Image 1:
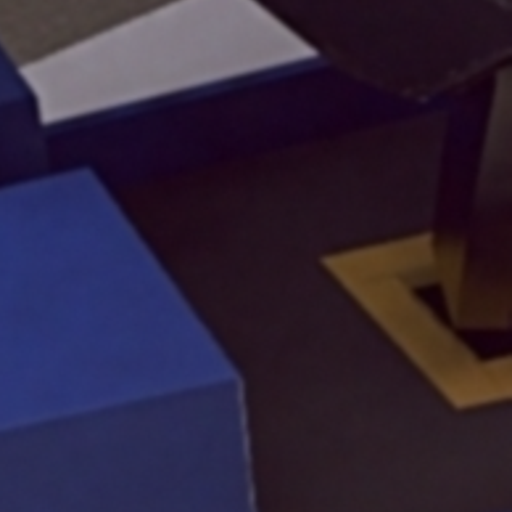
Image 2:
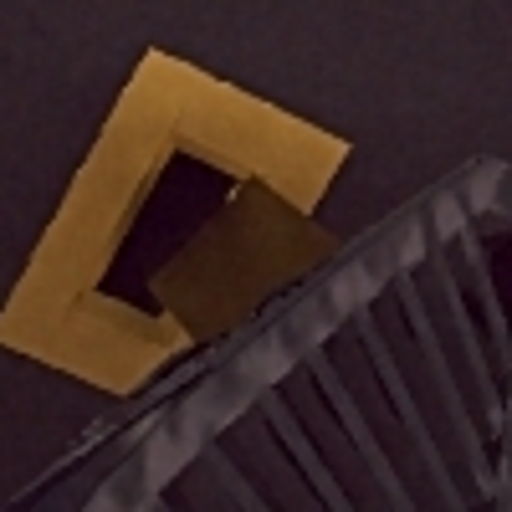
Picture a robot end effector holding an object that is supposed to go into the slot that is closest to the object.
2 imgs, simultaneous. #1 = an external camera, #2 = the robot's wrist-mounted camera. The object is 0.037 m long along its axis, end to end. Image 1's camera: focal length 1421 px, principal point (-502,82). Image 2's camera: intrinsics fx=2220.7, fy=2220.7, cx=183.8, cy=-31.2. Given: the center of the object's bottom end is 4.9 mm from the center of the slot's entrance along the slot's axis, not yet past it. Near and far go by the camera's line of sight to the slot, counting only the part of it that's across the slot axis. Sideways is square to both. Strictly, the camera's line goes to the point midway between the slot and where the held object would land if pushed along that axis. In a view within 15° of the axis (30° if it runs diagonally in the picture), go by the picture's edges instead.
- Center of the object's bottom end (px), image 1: (468,285)
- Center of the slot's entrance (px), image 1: (474,306)
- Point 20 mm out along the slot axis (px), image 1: (472,137)
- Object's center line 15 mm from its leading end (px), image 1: (480,170)
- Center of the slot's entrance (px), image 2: (169,241)
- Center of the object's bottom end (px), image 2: (219,249)
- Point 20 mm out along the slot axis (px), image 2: (218,355)
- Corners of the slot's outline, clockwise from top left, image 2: (172,138), (260,180), (166,342), (79,302)
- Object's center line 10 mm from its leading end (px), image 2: (257,285)
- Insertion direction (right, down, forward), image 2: [-0.17, -0.27, 0.95]
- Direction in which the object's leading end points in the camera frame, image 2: [-0.25, -0.13, 0.96]
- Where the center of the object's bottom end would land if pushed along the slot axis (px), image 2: (207,224)
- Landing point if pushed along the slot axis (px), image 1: (469,325)

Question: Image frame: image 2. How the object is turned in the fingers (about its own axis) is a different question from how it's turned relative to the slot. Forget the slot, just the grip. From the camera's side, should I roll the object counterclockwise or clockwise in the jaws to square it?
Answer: counterclockwise

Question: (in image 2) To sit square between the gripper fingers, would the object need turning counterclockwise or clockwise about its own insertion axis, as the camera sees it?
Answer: Counterclockwise

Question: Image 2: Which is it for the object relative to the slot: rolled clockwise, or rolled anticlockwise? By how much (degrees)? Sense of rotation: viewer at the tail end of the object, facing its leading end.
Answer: Clockwise, 19°

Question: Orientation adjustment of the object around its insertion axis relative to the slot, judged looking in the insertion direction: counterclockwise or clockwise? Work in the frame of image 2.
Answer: counterclockwise

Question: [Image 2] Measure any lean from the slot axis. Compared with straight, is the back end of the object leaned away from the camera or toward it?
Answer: Toward the camera

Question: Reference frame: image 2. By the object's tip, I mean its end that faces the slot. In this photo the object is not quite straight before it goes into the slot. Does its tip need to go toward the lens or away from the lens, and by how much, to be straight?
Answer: Toward the lens, 5°

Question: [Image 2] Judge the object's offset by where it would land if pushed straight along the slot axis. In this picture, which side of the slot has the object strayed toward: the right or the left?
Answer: It has strayed toward the right.

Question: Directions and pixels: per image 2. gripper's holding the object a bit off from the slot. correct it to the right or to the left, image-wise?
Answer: to the left

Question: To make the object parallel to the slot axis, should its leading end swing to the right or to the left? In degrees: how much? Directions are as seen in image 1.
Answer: Right, 4°

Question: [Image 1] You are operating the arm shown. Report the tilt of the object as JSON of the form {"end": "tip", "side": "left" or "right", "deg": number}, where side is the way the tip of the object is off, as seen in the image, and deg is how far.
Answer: {"end": "tip", "side": "left", "deg": 4}
